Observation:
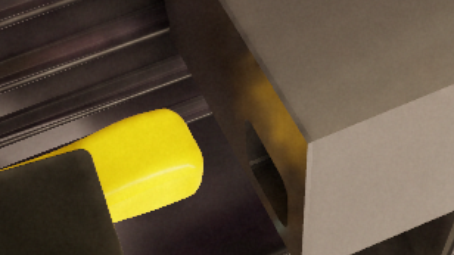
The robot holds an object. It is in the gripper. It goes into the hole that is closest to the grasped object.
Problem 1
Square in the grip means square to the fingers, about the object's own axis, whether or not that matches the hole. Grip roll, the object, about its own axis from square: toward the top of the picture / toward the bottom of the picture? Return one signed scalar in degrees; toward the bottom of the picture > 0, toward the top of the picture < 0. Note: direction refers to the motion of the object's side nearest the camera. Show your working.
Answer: Across its leading end, its midline runs from (180, 118) to (208, 174)
Square in the fingers, that would run from (180, 120) to (208, 172)
So it's rolled about 6° toward the bottom of the picture
Final answer: 6
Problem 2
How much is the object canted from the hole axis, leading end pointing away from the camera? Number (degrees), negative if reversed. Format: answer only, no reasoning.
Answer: 4
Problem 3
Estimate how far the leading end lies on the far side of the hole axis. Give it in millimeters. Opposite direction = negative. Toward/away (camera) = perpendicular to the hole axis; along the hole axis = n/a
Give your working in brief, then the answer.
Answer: Leading end at (194, 145), hole at (266, 173)
Gap along the axis ≈ 8.3 mm
Pushed straight in, it lands at (242, 126)
Its miss has a component of 3.3 px further from the camera
Scale that way ≈ 1.38 px/mm
Offset = 3.3 / 1.38 = 2.4 mm
Final answer: 2.4
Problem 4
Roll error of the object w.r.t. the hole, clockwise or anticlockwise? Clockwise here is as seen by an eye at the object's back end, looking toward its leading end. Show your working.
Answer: Across its leading end, its midline runs from (180, 118) to (208, 174)
Matched to the hole, that would run from (180, 120) to (208, 172)
So it's rolled about 6° clockwise
Final answer: Clockwise
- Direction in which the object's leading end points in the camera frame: [0.93, -0.33, 0.16]
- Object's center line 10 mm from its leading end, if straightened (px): (134, 169)
